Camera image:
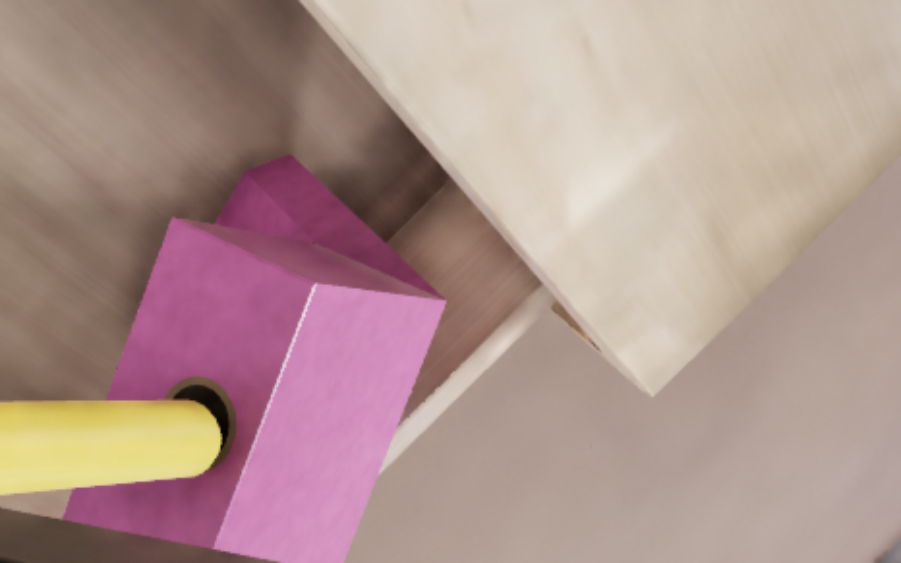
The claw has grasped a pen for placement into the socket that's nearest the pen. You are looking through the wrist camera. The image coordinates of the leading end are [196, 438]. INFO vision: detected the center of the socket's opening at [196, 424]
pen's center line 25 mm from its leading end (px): [120, 443]
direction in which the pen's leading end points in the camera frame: [0.58, 0.09, 0.81]
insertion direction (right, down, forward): [0.59, 0.10, 0.80]
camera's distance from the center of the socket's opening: 27.1 cm
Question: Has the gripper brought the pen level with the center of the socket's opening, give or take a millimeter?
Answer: no
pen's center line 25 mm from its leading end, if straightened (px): [119, 441]
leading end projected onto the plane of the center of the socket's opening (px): [207, 437]
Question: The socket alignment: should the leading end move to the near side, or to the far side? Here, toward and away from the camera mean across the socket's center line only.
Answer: far side
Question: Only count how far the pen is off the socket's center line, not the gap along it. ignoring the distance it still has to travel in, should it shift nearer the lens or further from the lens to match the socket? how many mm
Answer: further from the lens, 2.4 mm
